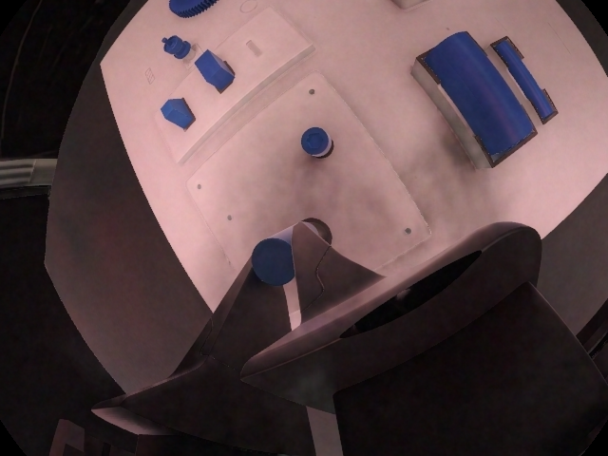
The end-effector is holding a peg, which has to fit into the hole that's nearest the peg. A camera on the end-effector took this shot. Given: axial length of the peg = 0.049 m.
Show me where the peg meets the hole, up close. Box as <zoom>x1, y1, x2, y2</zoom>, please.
<zoom>220, 190, 340, 310</zoom>
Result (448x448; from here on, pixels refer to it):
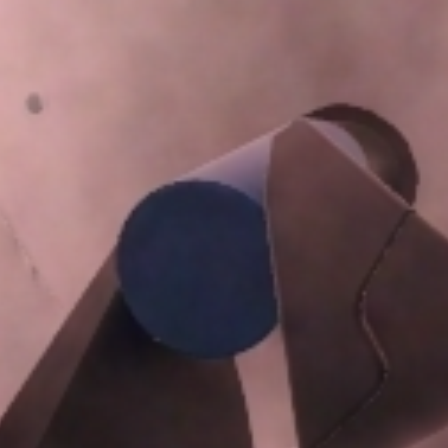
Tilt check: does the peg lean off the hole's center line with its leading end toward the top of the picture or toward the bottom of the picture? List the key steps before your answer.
Leading end at (312, 177)
30 mm back along its center line: (255, 224)
If it were straight, that would be at (238, 236)
The difference has a component of 13.0 px toward the top of the picture
At about 9.14 px/mm, that's 13.0 / 9.14 = 1.4 mm
Its tail end leans asin(1.4 / 30) = 3° that way, so its leading end points toward the bottom of the picture
Answer: Down
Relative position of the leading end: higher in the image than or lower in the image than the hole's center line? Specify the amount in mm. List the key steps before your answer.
Leading end at (312, 177), hole at (344, 179)
Gap along the axis ≈ 9.0 mm
Pushed straight in, it lands at (328, 164)
Its miss has a component of 14.4 px toward the top of the picture
Scale that way ≈ 6.74 px/mm
Offset = 14.4 / 6.74 = 2.1 mm
Answer: Higher, 2.1 mm
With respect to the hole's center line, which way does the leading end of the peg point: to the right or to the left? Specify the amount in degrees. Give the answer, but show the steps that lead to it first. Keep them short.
Leading end at (312, 177)
30 mm back along its center line: (255, 224)
If it were straight, that would be at (238, 236)
The difference has a component of 16.9 px to the right
At about 9.0 px/mm, that's 16.9 / 9.0 = 1.9 mm
Its tail end leans asin(1.9 / 30) = 4° that way, so its leading end points to the left
Answer: Left, 4 degrees
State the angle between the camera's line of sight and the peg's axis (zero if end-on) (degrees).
15 degrees
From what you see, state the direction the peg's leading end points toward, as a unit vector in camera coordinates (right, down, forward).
[0.20, -0.13, 0.97]
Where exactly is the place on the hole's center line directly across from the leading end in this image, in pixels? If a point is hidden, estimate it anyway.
(328, 193)
